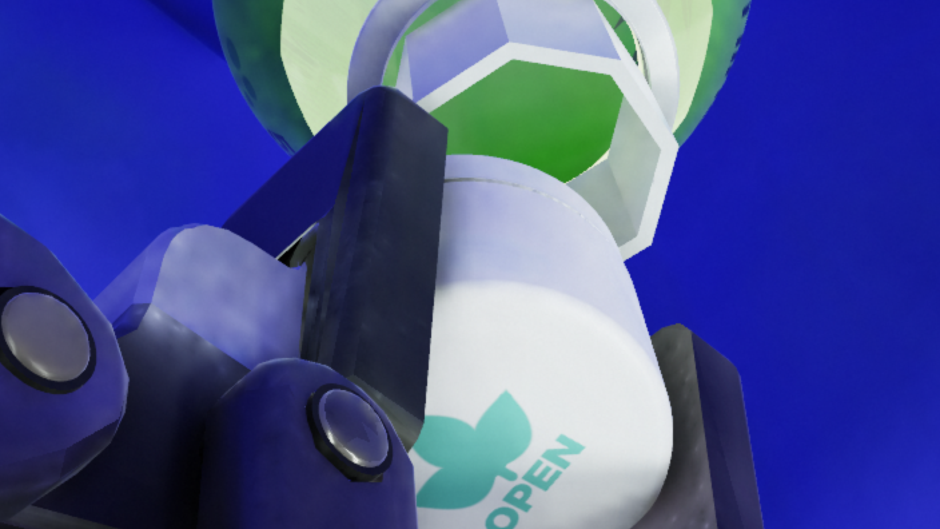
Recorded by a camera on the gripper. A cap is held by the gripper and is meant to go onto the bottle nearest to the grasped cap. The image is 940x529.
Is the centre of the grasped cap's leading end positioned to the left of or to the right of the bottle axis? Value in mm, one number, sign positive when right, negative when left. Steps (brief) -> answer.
Leading end at (454, 308), bottle at (535, 175)
Gap along the axis ≈ 4.6 mm
Pushed straight on, it lands at (451, 283)
Its miss has a component of 104.2 px left
Scale that way ≈ 11.54 px/mm
Offset = 104.2 / 11.54 = 9.0 mm
Answer: -9.0
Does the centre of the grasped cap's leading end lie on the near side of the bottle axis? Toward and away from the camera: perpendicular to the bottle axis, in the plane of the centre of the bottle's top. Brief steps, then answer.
Leading end at (454, 308), bottle at (535, 175)
Gap along the axis ≈ 4.6 mm
Pushed straight on, it lands at (451, 283)
Its miss has a component of 88.8 px to the far side
Scale that way ≈ 10.27 px/mm
Offset = 88.8 / 10.27 = 8.6 mm
Answer: no
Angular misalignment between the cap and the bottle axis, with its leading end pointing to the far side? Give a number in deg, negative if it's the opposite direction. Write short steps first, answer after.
Leading end at (454, 308)
20 mm back along its center line: (474, 452)
If it were straight, that would be at (472, 441)
The difference has a component of 11.1 px to the far side
At about 11.32 px/mm, that's 11.1 / 11.32 = 1.0 mm
Its rear end leans asin(1.0 / 20) = 3° that way, so its leading end points to the near side
Answer: -3
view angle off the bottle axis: 25°
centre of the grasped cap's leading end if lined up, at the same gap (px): (542, 198)
